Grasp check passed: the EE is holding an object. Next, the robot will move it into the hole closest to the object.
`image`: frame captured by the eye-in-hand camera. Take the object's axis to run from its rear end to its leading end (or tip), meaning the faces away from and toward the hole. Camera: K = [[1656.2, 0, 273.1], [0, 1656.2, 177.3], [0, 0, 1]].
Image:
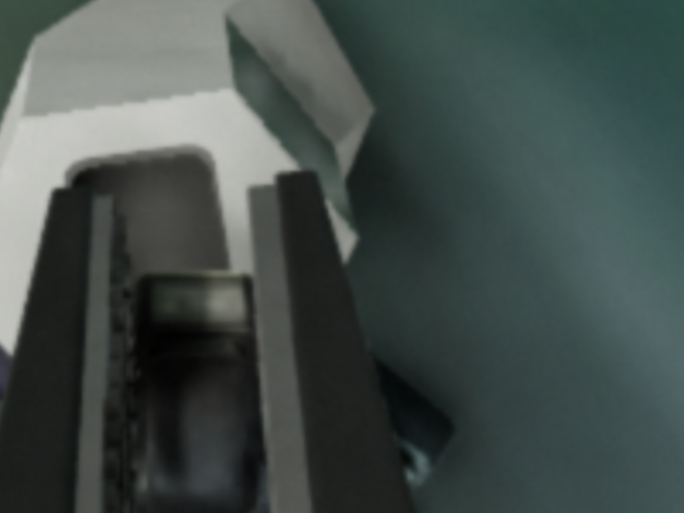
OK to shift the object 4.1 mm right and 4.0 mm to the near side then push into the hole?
Not yet. That move goes the wrong way. Swing the object's rear end 7 deg to the near side, pivoting on its leading end. Turn it 9 deg counterclockwise, as seen from its rear end. Move the object 4.1 mm left and 4.0 mm to the near side. Then guide it straight in.
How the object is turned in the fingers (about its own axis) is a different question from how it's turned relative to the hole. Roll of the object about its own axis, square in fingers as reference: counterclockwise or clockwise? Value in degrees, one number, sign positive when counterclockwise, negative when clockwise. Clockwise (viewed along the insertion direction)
-5
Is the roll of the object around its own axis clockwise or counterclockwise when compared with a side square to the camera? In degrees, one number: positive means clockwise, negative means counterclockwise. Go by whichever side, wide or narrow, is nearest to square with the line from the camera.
2
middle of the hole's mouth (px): [155, 268]
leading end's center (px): [194, 365]
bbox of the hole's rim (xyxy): [67, 150, 238, 379]
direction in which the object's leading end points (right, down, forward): [-0.06, -0.52, 0.85]
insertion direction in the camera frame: [-0.07, -0.42, 0.91]
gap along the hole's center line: 16.8 mm
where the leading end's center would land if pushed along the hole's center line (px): [190, 295]
